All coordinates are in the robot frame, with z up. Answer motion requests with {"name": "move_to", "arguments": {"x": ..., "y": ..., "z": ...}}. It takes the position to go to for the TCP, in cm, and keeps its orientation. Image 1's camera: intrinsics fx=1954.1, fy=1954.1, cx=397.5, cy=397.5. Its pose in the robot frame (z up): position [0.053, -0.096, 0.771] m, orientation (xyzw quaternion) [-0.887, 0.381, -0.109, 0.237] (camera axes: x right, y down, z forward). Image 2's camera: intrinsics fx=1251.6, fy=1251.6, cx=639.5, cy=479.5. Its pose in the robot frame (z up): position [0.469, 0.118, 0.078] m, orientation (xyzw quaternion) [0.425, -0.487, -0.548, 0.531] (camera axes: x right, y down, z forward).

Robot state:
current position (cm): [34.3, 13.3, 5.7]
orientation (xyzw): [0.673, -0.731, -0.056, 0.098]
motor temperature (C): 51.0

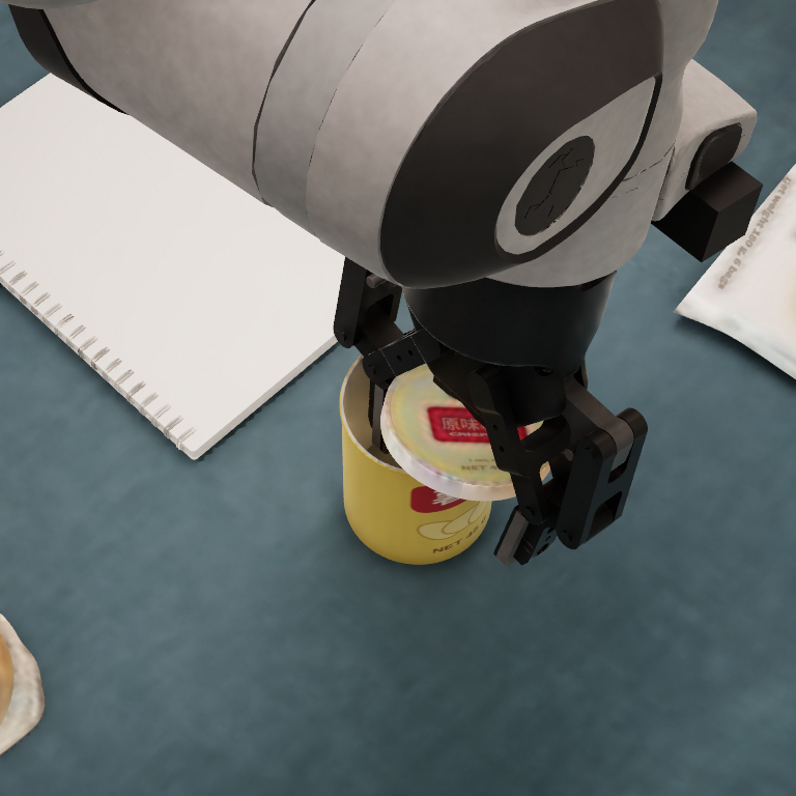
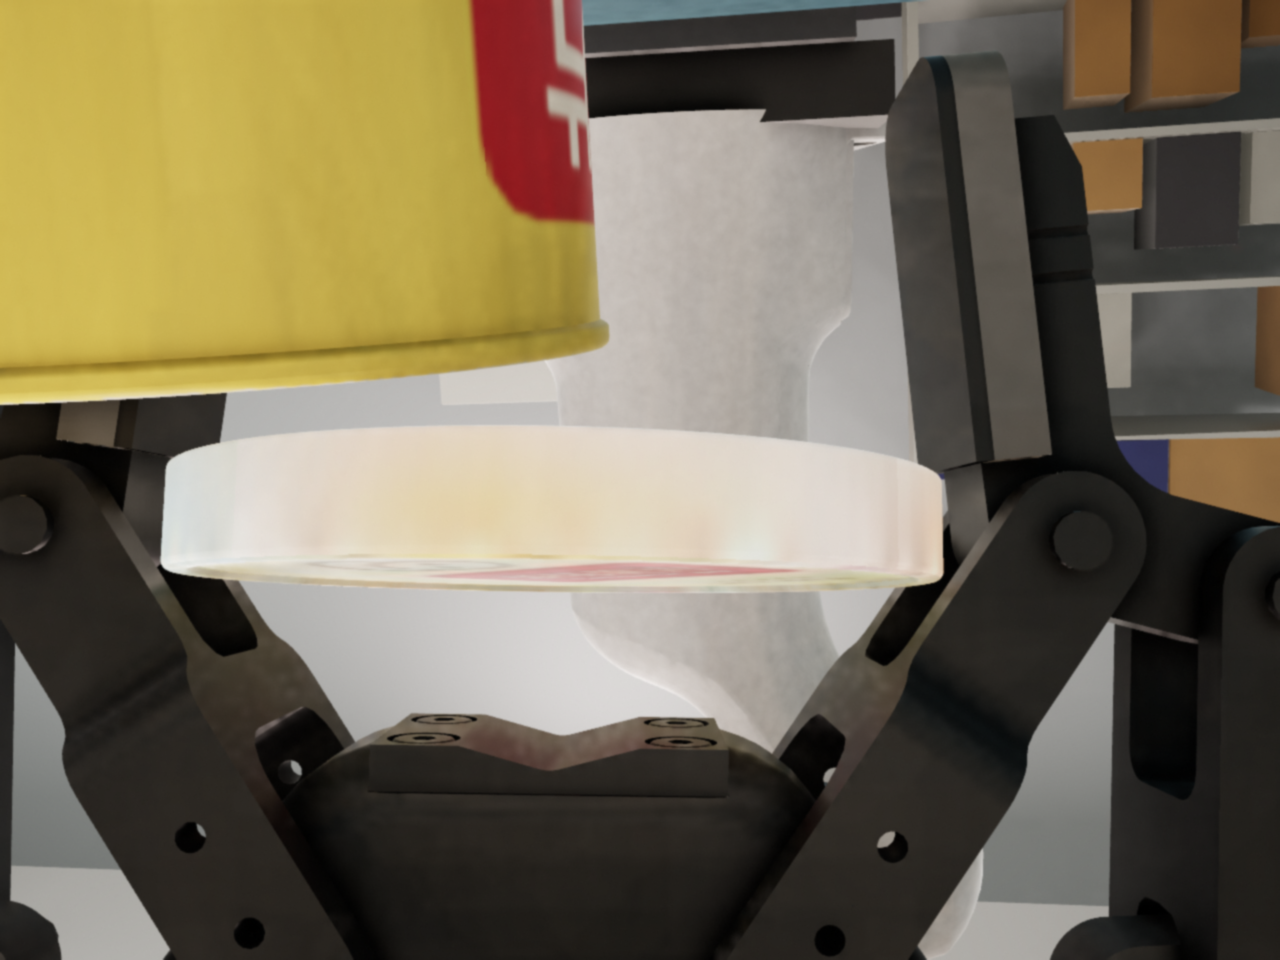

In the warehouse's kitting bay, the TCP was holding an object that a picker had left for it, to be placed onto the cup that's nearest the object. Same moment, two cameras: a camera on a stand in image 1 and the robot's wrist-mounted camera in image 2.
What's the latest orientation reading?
[0.673, -0.731, -0.056, 0.098]
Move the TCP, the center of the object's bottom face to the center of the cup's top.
{"name": "move_to", "arguments": {"x": 34.7, "y": 16.1, "z": 4.4}}
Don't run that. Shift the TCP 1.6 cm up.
{"name": "move_to", "arguments": {"x": 34.3, "y": 13.3, "z": 7.3}}
